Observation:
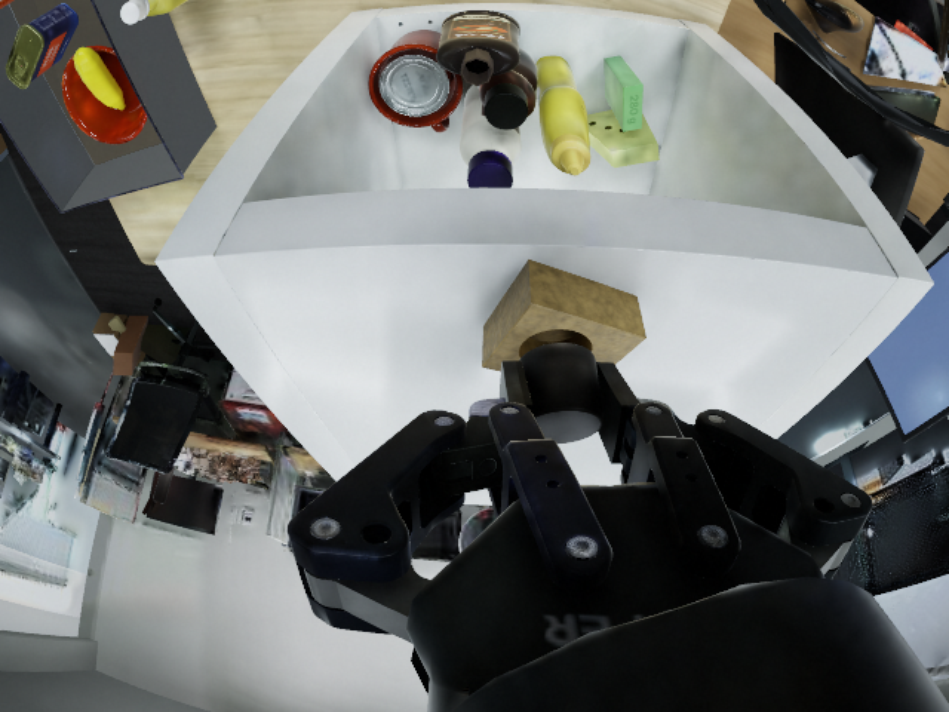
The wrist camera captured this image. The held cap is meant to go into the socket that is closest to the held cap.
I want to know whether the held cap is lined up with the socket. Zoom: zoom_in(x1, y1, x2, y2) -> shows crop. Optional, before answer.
zoom_in(440, 280, 650, 490)
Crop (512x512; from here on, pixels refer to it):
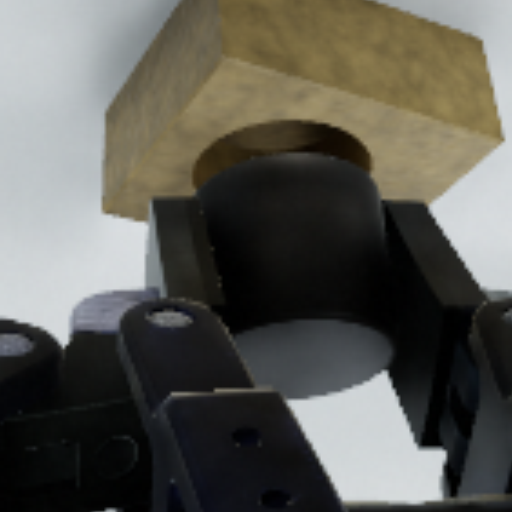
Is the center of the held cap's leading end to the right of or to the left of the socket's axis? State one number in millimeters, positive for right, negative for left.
-0.1
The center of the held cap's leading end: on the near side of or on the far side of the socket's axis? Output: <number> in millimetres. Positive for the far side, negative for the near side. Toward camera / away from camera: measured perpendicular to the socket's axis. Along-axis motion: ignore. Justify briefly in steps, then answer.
Leading end at (283, 208), socket at (282, 174)
Gap along the axis ≈ 15.5 mm
Pushed straight in, it lands at (277, 126)
Its miss has a component of 47.8 px to the near side
Scale that way ≈ 3.38 px/mm
Offset = 47.8 / 3.38 = 14.1 mm
=> -14.1
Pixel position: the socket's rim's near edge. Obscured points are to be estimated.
(277, 120)
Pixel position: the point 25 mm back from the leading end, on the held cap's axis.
(296, 355)
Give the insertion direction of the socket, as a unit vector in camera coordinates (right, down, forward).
[0.03, -0.84, 0.54]
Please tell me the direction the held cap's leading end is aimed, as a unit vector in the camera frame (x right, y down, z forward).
[0.02, -0.83, 0.56]
